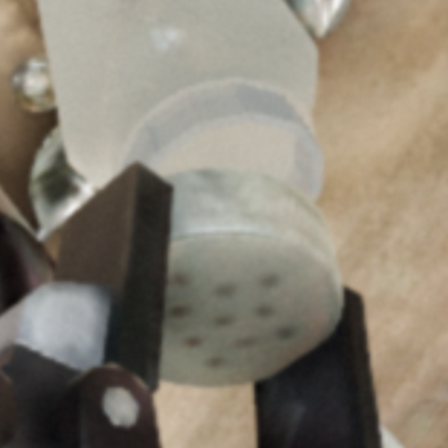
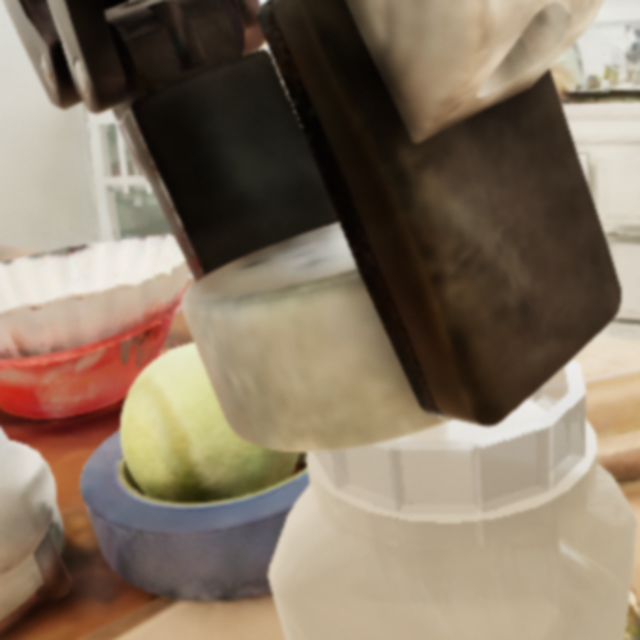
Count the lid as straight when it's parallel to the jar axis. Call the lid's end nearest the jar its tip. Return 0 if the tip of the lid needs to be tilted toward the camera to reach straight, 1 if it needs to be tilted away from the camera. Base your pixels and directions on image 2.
1

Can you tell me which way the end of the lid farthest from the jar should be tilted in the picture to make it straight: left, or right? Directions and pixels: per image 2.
Right

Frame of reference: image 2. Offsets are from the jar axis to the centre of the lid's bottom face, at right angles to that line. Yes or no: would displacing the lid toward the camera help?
No

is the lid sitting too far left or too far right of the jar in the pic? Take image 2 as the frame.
too far left

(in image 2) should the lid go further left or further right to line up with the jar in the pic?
further right
